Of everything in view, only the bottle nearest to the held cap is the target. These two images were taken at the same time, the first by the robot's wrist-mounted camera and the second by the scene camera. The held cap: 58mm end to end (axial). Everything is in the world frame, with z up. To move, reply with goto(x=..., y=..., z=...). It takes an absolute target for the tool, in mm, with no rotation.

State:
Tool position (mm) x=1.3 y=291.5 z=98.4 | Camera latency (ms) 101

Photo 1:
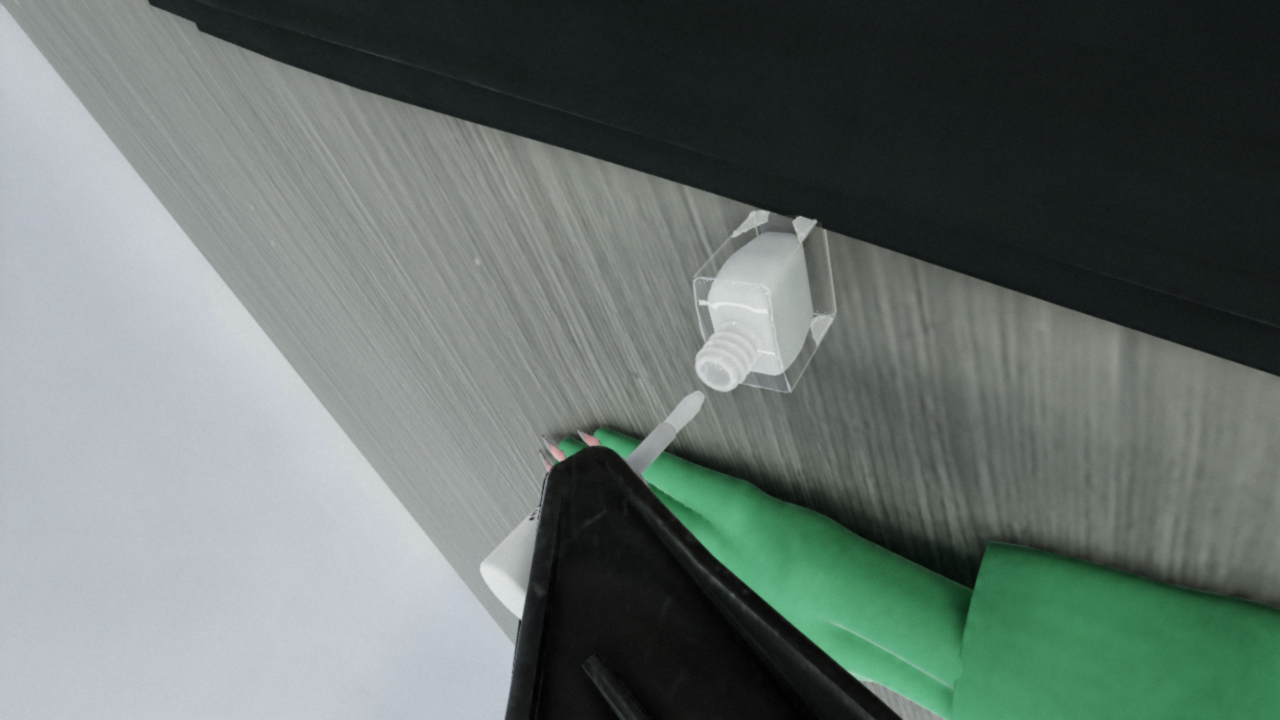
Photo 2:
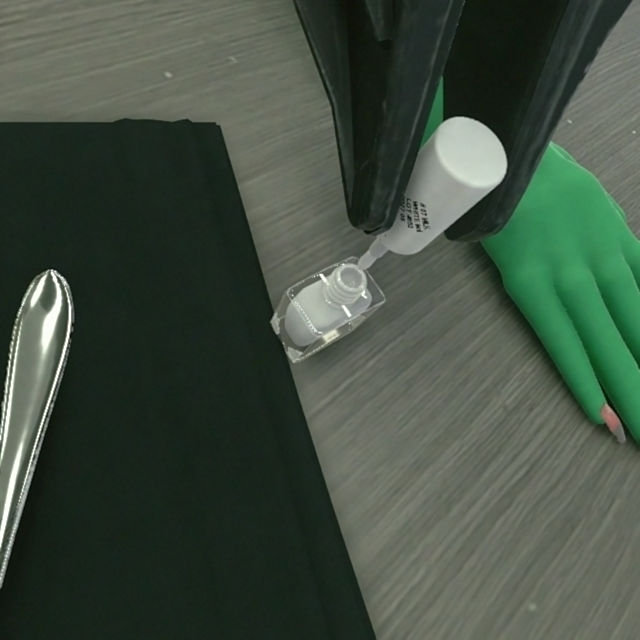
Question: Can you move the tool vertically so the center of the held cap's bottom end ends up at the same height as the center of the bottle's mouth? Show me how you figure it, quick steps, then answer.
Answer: Now at x=1.3 y=291.5 z=98.4
Move by x=0.0 y=0.0 z=-6.5
x: 1.3 + 0.0 = 1.3
y: 291.5 + 0.0 = 291.5
z: 98.4 - 6.5 = 91.9
Answer: goto(x=1.3, y=291.5, z=91.9)
